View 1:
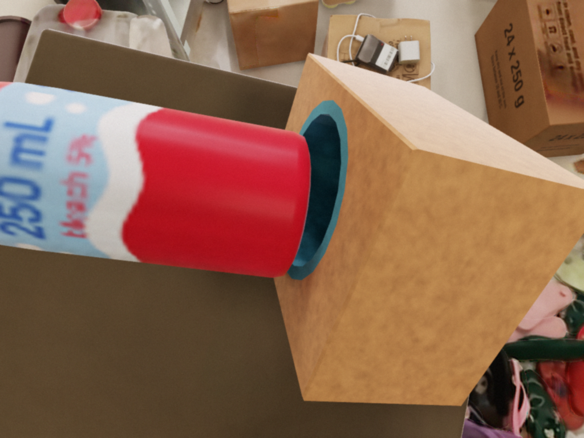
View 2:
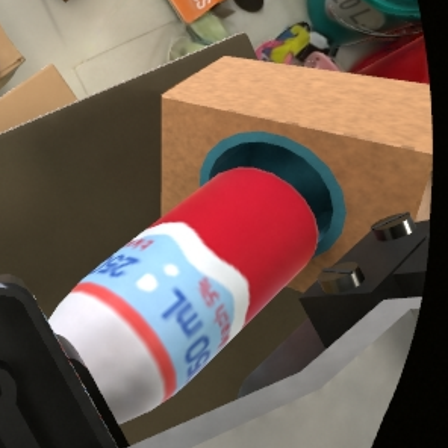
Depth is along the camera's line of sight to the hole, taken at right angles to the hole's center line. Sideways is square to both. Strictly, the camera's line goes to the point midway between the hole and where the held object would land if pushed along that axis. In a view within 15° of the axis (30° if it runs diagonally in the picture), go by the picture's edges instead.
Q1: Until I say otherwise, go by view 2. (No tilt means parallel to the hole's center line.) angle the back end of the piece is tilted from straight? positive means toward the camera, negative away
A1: -6°
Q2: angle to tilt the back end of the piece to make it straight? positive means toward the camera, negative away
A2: +6°
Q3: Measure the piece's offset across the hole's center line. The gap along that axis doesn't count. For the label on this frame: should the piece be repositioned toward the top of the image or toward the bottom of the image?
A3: Top
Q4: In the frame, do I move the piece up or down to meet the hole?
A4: up
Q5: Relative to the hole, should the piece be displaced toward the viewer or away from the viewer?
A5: Toward the viewer
